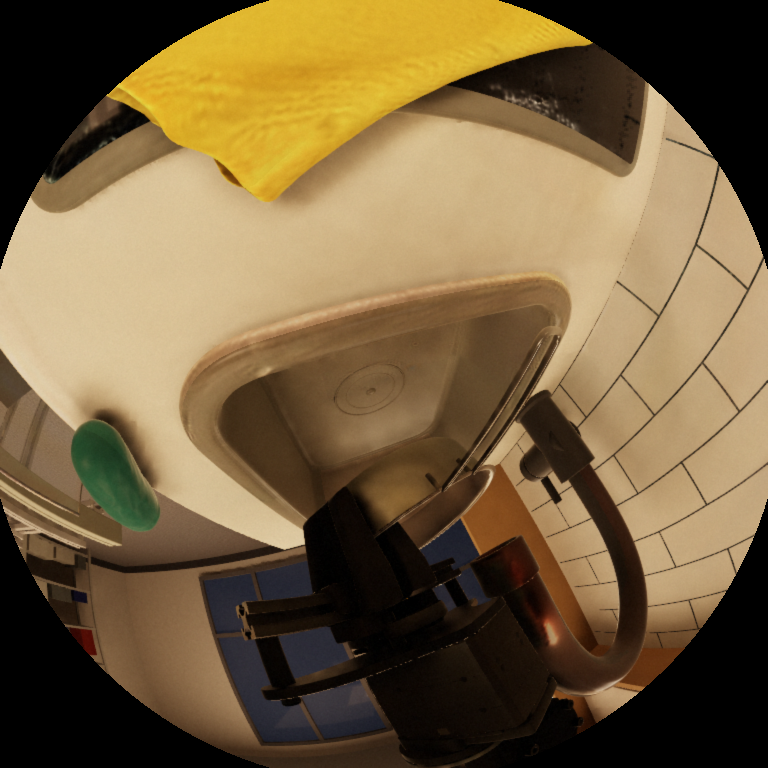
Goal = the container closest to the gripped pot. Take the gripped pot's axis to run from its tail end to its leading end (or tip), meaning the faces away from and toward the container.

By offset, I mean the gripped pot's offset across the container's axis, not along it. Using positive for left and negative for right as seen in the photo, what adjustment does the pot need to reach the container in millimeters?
-14.9 mm
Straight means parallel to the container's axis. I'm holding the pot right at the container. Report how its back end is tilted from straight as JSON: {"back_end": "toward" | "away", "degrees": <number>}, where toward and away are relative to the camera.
{"back_end": "toward", "degrees": 5}
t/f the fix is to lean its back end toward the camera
false
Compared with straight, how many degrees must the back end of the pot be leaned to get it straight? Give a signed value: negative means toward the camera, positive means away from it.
+5°
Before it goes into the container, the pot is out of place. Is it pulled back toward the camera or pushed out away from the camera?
Pulled back
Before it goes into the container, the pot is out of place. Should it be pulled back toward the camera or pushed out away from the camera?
Pushed out
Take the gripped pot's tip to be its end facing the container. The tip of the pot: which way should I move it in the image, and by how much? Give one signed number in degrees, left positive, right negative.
-11°
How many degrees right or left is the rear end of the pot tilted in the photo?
11° right.
